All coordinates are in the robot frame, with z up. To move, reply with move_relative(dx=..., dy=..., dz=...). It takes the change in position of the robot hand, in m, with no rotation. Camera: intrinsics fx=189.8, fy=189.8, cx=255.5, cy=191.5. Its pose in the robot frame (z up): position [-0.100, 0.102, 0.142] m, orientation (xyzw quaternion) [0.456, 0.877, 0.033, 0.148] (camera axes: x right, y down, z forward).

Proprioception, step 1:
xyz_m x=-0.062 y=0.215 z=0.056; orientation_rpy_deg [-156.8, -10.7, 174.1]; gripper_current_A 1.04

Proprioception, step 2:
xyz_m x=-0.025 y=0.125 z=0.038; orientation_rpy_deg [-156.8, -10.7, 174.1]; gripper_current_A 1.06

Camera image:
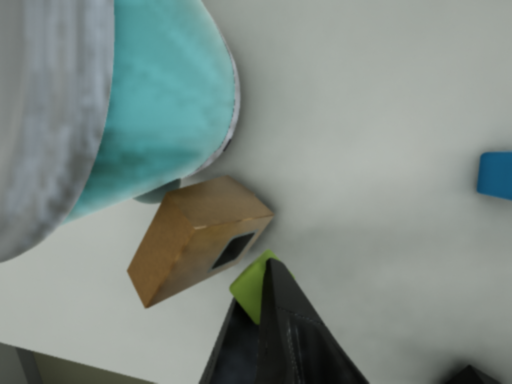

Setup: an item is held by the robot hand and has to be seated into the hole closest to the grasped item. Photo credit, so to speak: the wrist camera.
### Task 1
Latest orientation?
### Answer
[-156.8, -10.7, 174.1]
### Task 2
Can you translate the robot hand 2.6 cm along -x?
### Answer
move_relative(dx=-0.026, dy=0.000, dz=0.000)
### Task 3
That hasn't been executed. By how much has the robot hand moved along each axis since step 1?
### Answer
x=0.037 y=-0.090 z=-0.018
